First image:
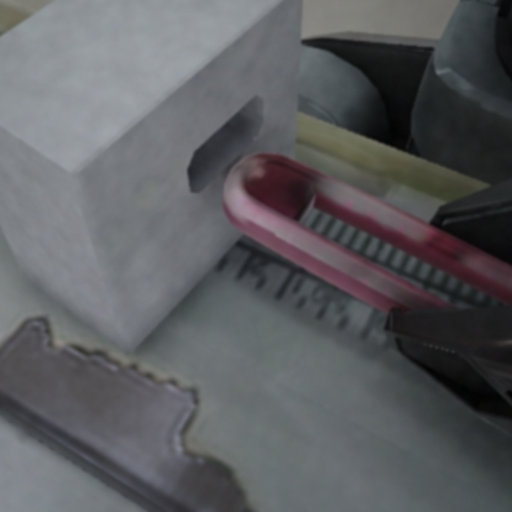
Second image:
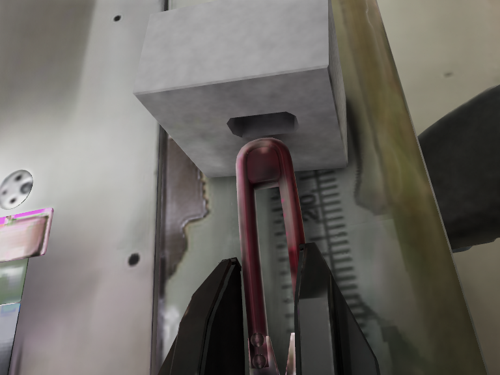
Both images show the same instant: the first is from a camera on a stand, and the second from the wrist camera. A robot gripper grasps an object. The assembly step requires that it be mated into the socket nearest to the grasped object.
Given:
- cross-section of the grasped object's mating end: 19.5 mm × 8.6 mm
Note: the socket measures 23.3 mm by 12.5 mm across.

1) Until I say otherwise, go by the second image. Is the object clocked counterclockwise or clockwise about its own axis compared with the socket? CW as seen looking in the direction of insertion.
clockwise

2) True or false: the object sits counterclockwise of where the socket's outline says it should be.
False.

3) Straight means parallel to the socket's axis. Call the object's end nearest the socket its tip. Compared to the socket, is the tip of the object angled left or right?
Left.

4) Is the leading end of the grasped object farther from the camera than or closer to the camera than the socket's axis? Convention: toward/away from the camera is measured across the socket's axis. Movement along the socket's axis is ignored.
farther

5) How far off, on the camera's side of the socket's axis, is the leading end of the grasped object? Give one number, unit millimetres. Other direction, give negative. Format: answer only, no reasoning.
-6

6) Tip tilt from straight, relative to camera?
3° toward the camera.

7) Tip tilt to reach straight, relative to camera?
3° away from the camera.

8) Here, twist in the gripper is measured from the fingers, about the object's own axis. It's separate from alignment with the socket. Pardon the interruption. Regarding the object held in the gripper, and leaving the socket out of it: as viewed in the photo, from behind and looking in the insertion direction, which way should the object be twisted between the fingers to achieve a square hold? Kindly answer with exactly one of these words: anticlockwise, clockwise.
anticlockwise

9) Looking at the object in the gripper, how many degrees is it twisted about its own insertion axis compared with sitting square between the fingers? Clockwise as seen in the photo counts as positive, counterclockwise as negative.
6°
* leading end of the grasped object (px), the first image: (231, 175)
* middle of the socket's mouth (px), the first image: (227, 144)
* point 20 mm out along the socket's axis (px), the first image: (312, 192)
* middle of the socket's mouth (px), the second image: (262, 125)
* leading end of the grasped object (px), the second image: (262, 141)
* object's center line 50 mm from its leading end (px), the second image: (277, 289)
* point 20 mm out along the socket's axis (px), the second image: (259, 179)
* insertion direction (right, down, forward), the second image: [0.07, -0.91, 0.41]
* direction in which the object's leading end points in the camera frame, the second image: [-0.08, -0.93, 0.36]
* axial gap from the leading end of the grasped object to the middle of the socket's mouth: 2 mm
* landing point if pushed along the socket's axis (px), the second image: (262, 135)
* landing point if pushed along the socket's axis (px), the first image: (222, 169)

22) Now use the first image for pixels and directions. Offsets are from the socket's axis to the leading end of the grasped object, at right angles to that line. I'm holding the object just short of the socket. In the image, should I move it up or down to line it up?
up

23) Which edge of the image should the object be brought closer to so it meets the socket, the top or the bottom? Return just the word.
top
